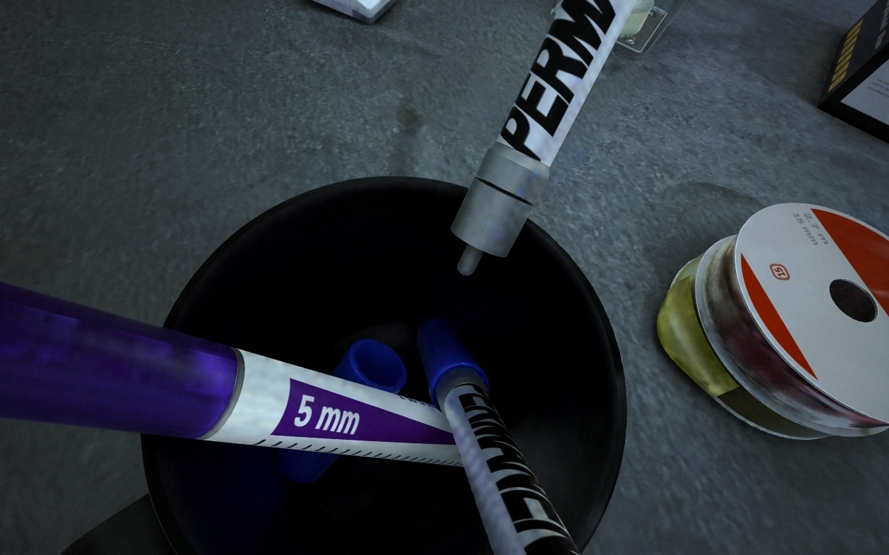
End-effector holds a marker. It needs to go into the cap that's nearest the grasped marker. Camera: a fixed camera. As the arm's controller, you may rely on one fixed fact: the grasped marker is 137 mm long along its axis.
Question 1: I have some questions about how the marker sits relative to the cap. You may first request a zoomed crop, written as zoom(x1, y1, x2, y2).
zoom(230, 30, 720, 520)
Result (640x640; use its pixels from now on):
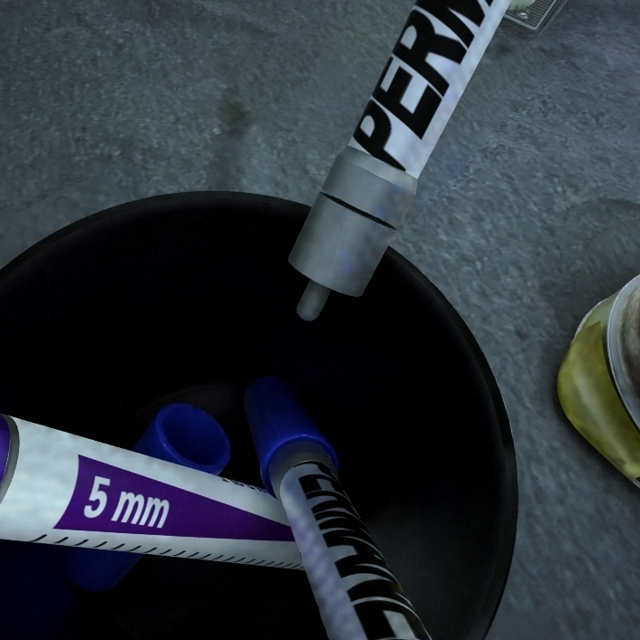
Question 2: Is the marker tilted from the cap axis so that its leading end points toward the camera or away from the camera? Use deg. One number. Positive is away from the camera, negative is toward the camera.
-5
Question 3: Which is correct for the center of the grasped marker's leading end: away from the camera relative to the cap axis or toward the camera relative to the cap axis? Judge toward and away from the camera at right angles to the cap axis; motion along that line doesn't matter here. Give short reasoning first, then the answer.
Leading end at (303, 319), cap at (194, 435)
Gap along the axis ≈ 35.5 mm
Pushed straight in, it lands at (191, 454)
Its miss has a component of 17.2 px toward the camera
Scale that way ≈ 3.43 px/mm
Offset = 17.2 / 3.43 = 5.0 mm
So: toward
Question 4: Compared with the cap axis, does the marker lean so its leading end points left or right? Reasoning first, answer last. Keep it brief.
Leading end at (303, 319)
30 mm back along its center line: (393, 139)
If it were straight, that would be at (432, 163)
The difference has a component of 45.5 px left
At about 7.11 px/mm, that's 45.5 / 7.11 = 6.4 mm
Its back end leans asin(6.4 / 30) = 12° that way, so its leading end points right
So: right
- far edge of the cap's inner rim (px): (209, 418)
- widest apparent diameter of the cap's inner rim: 73 px
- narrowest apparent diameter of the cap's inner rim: 47 px
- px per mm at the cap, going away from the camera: 3.3
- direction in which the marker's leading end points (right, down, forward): [-0.41, 0.85, 0.31]
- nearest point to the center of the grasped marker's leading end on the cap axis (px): (301, 303)
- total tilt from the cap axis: 13 deg
